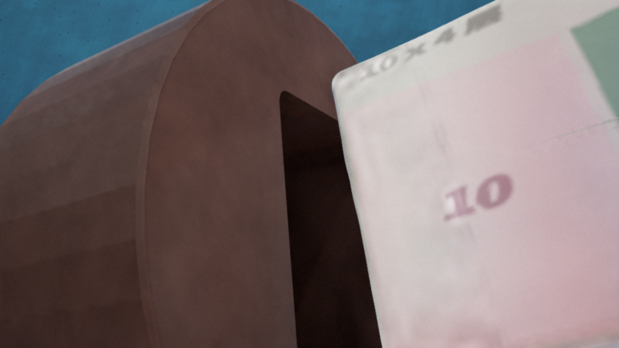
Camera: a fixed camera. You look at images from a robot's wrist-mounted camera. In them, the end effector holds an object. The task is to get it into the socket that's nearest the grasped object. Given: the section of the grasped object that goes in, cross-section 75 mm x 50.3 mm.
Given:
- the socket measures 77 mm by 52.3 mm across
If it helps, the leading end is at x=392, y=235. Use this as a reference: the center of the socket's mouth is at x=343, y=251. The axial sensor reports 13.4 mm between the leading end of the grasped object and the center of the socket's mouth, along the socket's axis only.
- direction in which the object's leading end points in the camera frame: [-0.84, 0.32, 0.43]
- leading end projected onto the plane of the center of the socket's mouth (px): x=345, y=244

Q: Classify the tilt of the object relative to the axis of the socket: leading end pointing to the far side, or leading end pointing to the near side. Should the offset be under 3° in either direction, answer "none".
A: none

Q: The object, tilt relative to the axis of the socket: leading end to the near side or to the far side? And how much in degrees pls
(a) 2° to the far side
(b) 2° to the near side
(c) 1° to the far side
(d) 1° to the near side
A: b

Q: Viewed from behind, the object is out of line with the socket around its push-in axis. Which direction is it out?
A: Clockwise

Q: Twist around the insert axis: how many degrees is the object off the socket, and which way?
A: 6°, clockwise

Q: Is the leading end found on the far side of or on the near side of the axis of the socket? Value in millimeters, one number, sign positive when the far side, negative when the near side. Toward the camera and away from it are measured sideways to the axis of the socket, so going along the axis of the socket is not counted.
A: 1.7

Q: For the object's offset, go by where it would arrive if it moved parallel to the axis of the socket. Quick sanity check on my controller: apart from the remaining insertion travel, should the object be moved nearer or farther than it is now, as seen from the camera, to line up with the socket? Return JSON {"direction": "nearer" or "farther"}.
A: {"direction": "nearer"}

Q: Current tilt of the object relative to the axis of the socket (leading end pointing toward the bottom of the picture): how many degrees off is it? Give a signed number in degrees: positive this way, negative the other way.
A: 6

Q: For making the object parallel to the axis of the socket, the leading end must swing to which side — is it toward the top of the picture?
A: yes
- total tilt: 7°
